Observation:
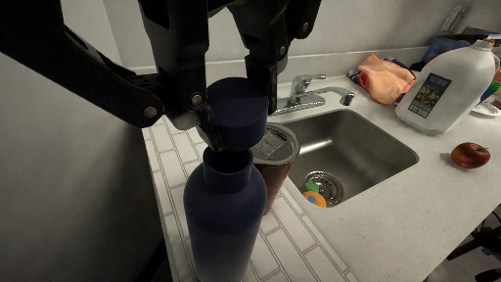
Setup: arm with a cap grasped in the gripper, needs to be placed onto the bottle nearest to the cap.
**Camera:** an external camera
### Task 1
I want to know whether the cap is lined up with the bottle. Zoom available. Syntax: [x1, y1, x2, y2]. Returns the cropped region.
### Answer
[160, 70, 300, 210]
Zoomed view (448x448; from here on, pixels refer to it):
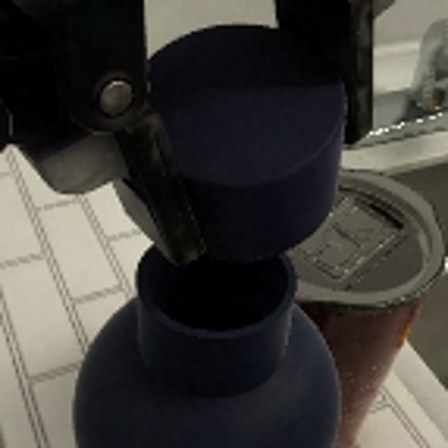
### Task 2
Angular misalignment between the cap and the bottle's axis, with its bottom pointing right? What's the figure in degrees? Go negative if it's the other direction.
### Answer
7
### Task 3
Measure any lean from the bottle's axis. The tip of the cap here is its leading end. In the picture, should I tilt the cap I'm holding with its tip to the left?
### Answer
Yes
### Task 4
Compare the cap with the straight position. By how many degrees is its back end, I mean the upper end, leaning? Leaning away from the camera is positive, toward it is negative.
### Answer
-17°
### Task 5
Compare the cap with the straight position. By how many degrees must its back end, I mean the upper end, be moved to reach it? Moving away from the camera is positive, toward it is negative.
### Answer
+17°
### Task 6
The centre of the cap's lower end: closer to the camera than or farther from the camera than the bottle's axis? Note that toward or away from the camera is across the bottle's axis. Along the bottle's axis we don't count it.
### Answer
Farther
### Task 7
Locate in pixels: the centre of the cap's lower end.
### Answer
(244, 181)
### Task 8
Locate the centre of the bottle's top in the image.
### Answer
(217, 275)
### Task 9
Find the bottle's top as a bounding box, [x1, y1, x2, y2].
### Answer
[135, 223, 297, 338]
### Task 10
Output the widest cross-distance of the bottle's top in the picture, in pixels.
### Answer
161
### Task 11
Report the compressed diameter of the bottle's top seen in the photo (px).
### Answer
115
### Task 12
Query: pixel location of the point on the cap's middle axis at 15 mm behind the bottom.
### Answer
(240, 138)
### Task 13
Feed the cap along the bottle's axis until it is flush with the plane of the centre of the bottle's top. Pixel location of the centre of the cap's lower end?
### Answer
(239, 237)
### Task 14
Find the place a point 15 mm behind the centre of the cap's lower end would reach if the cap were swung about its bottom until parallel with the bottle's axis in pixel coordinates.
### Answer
(249, 124)
